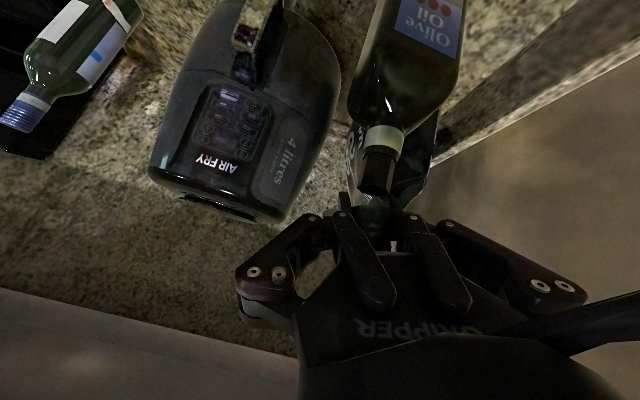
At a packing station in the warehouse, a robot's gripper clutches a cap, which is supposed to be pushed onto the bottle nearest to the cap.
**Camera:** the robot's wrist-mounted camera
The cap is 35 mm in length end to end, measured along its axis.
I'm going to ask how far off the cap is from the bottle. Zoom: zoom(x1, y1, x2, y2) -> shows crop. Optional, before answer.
zoom(320, 140, 430, 250)
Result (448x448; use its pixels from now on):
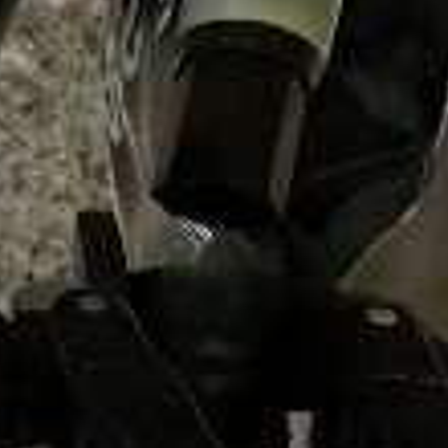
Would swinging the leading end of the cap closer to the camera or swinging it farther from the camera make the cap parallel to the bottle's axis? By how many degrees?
0°
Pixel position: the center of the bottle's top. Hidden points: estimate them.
(214, 206)
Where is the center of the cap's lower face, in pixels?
(194, 288)
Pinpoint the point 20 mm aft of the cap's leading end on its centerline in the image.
(196, 397)
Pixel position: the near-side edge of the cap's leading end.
(199, 263)
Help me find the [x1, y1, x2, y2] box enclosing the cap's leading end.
[110, 263, 281, 309]
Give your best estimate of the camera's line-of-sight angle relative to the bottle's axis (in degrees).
68°
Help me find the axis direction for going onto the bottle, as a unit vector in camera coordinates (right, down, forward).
[0.27, -0.92, 0.27]
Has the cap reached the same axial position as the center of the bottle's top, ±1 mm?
No
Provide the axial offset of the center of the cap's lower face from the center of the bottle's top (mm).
18 mm
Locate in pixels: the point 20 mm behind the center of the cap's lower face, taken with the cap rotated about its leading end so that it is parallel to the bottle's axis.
(170, 394)
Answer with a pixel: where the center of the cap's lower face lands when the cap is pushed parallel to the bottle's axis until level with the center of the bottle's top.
(214, 199)
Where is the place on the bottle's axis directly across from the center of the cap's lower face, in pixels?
(194, 293)
